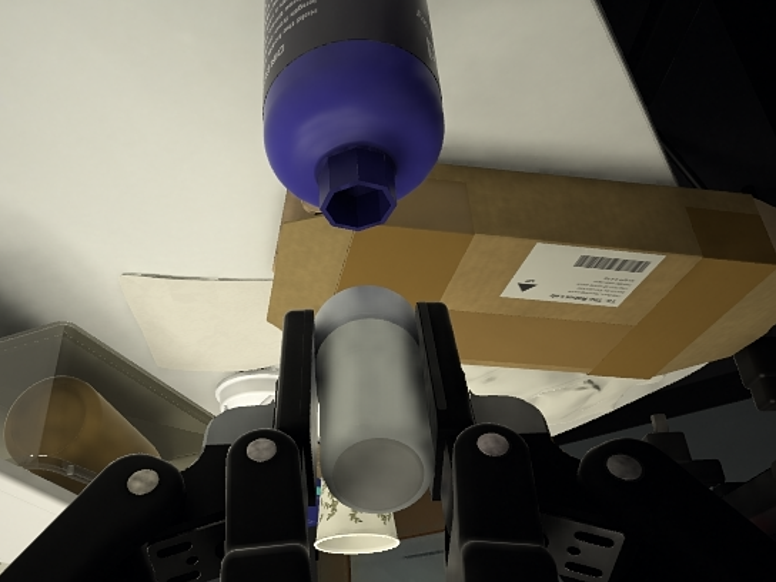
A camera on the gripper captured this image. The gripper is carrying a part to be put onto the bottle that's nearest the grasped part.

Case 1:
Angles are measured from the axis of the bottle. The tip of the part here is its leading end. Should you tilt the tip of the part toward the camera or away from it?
toward
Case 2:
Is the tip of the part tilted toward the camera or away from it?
away
